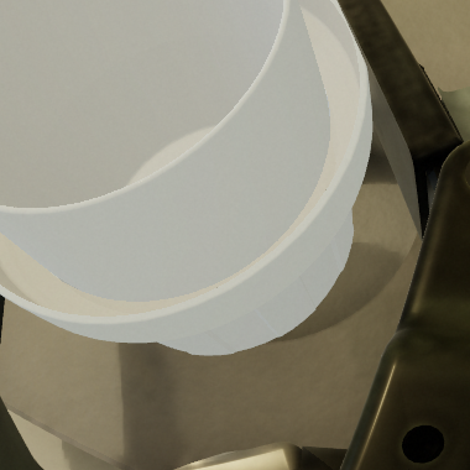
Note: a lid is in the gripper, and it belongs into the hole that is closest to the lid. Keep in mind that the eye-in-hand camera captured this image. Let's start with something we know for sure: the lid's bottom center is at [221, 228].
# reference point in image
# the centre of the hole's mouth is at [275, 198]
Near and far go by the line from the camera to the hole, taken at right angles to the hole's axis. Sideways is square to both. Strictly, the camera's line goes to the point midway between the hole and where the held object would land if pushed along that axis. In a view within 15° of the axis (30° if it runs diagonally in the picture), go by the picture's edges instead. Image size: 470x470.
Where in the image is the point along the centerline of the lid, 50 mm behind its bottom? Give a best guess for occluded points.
[128, 91]
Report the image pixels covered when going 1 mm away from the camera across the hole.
3.6
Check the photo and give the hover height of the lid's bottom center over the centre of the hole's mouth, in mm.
5 mm
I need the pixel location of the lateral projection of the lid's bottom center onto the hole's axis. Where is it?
[268, 187]
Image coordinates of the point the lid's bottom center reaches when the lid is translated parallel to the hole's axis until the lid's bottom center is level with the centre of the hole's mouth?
[230, 238]
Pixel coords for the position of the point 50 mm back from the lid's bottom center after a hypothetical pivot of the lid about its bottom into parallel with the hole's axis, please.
[100, 94]
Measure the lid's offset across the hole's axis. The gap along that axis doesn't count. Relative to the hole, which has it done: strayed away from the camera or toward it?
toward
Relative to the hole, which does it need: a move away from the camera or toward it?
away
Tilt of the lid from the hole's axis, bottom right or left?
Left
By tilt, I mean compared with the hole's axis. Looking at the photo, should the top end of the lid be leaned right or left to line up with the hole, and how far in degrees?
Left, 4°
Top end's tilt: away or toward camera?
toward
